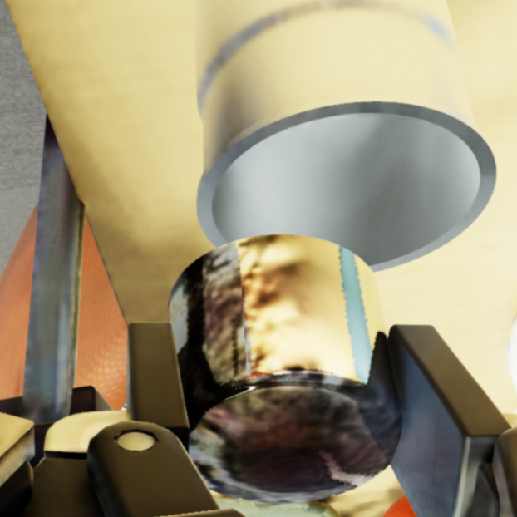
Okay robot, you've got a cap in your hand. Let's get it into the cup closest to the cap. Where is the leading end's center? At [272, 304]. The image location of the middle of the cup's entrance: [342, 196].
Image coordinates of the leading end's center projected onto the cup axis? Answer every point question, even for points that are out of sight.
[360, 319]

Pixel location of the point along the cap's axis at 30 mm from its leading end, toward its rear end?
[284, 446]

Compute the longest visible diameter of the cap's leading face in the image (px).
212 px

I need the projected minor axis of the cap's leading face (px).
137 px

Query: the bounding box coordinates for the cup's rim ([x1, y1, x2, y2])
[211, 109, 478, 267]

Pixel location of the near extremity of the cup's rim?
[336, 111]

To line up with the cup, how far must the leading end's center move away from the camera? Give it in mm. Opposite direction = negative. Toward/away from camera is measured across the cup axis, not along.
9.2

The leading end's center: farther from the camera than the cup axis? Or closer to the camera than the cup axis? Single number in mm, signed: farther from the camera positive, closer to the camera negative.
-9.2

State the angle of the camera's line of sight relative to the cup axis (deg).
54°

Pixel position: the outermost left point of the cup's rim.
[212, 214]

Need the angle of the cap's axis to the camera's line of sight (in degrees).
49°

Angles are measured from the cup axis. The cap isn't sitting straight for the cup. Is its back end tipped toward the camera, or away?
Toward

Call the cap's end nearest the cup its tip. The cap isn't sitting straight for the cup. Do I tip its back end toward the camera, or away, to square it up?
Away

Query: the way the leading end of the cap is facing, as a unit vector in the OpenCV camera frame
[0.05, -0.74, 0.67]

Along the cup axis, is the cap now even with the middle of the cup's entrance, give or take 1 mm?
no

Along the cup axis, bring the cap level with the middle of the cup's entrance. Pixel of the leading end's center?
[260, 179]
